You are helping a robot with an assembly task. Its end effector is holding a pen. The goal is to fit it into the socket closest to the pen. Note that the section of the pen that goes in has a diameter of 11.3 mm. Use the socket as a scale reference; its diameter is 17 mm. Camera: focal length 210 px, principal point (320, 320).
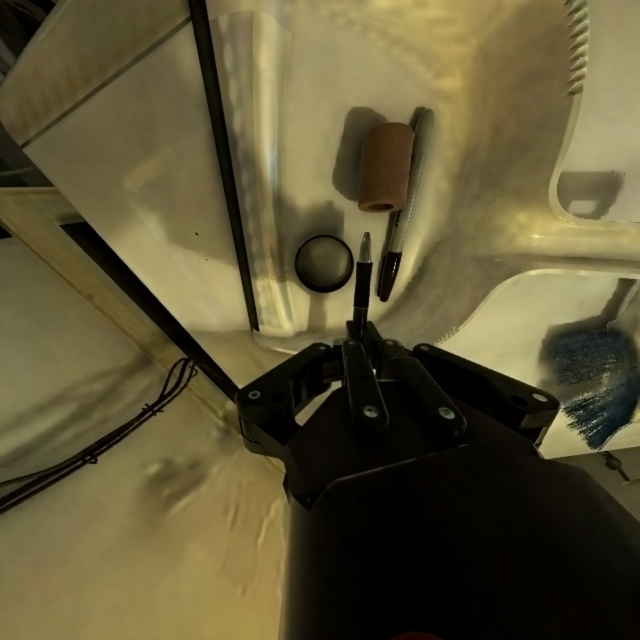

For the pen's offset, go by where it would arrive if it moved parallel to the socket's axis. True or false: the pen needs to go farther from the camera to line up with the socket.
True

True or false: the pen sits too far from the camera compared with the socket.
False

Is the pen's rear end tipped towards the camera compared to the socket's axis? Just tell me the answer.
no

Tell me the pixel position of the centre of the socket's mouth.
(380, 207)

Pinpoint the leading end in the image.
(367, 231)

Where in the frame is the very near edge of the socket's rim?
(381, 203)

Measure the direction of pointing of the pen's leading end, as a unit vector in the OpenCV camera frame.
[0.00, -0.93, -0.37]

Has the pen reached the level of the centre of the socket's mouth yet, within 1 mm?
no

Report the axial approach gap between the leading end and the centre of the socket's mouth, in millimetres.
17

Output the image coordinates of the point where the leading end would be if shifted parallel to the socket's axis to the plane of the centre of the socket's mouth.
(369, 203)
